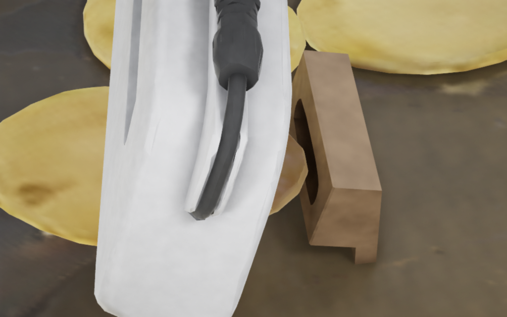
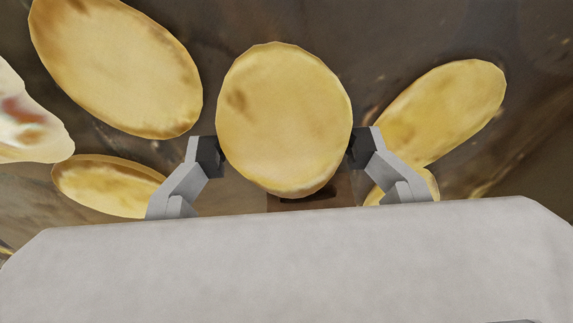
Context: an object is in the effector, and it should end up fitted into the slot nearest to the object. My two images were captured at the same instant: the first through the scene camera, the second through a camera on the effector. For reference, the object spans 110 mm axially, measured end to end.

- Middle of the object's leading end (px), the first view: (306, 163)
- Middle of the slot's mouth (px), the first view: (306, 149)
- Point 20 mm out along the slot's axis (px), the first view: (249, 145)
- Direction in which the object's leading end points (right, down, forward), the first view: [0.98, 0.01, 0.19]
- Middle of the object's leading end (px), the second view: (297, 195)
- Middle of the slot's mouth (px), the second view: (307, 193)
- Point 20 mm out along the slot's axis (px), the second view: (305, 181)
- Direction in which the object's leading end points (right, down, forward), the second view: [0.13, 0.60, 0.79]
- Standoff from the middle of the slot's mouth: 1.3 mm
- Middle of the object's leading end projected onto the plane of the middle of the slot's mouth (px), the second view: (297, 195)
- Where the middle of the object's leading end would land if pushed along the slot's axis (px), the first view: (309, 163)
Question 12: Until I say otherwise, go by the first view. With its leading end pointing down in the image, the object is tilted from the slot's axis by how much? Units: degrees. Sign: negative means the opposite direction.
-3
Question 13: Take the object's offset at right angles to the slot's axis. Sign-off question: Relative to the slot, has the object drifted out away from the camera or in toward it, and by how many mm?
In toward the camera, 5.4 mm
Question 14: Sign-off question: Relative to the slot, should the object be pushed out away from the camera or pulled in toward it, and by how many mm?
Out away from the camera, 5.4 mm
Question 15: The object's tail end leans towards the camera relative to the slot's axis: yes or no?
No
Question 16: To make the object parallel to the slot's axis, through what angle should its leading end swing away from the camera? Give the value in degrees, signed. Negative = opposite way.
4
